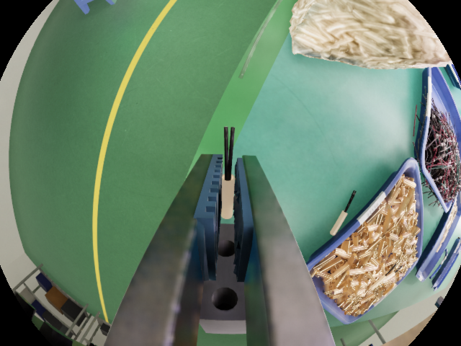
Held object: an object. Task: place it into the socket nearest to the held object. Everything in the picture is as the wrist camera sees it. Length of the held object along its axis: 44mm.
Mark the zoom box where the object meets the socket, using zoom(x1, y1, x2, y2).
zoom(150, 160, 270, 280)
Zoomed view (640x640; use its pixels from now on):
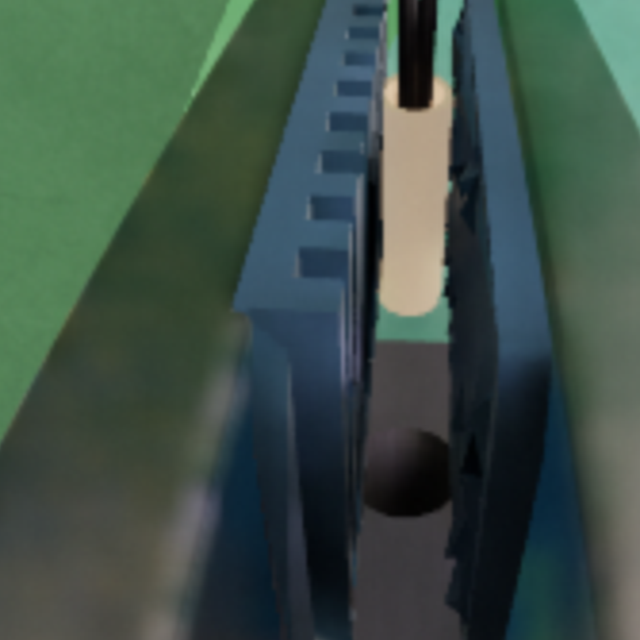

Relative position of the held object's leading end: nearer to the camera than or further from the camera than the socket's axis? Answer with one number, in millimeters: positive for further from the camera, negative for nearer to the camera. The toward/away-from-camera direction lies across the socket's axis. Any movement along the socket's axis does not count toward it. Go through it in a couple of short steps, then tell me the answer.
Leading end at [408, 301], socket at [405, 471]
Gap along the axis ≈ 20.1 mm
Pushed straight in, it lands at [406, 438]
Its miss has a component of 32.9 px further from the camera
Scale that way ≈ 7.49 px/mm
Offset = 32.9 / 7.49 = 4.4 mm
Answer: +4.4

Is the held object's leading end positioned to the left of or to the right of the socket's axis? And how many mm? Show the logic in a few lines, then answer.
Leading end at [408, 301], socket at [405, 471]
Gap along the axis ≈ 20.1 mm
Pushed straight in, it lands at [406, 438]
Its miss has a component of 0.2 px to the right
Scale that way ≈ 9.64 px/mm
Offset = 0.2 / 9.64 = 0.0 mm
Answer: 0.0 mm

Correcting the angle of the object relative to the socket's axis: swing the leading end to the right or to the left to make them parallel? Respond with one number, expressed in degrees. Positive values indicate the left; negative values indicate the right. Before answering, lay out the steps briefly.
Leading end at [408, 301]
20 mm back along its center line: [414, 124]
If it were straight, that would be at [413, 113]
The difference has a component of 1.0 px to the right
At about 12.84 px/mm, that's 1.0 / 12.84 = 0.1 mm
Its rear end leans asin(0.1 / 20) = 0° that way
Answer: 0

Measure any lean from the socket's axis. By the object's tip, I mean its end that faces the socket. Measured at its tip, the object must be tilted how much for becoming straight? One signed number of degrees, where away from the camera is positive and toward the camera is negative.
-5°

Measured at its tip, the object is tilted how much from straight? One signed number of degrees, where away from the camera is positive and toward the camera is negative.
+5°

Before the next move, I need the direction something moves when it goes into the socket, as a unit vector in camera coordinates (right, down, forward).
[-0.03, 0.88, 0.48]

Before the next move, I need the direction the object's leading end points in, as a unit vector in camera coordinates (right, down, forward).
[-0.03, 0.84, 0.54]

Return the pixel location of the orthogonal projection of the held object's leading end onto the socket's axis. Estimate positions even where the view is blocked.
[408, 335]
